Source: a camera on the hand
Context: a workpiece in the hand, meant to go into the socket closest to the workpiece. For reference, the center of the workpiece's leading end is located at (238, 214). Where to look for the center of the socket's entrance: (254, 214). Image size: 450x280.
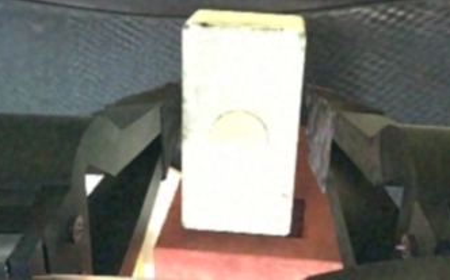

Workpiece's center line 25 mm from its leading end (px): (240, 150)
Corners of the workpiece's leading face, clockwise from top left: (194, 194), (289, 200), (289, 237), (181, 228)
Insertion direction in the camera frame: [-0.04, 0.94, 0.33]
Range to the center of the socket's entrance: 18.0 cm
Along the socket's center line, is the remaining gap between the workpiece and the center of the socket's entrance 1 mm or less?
No
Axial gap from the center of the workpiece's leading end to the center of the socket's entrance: 3 mm
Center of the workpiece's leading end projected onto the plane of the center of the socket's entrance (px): (238, 222)
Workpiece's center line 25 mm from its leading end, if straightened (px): (240, 151)
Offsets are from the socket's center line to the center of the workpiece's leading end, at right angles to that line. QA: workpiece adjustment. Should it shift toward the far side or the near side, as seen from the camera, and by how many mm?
Far side, 5 mm
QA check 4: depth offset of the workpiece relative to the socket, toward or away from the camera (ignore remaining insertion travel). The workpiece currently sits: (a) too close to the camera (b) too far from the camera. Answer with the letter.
a
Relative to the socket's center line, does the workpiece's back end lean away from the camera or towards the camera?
Away
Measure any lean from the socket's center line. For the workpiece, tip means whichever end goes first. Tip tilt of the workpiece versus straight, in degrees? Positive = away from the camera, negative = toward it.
-2°
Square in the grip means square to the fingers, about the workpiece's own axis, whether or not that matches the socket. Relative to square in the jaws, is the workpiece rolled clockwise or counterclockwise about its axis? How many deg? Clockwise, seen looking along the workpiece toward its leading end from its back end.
4° clockwise
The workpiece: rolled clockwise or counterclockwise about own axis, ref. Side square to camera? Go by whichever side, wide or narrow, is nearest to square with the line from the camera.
Clockwise
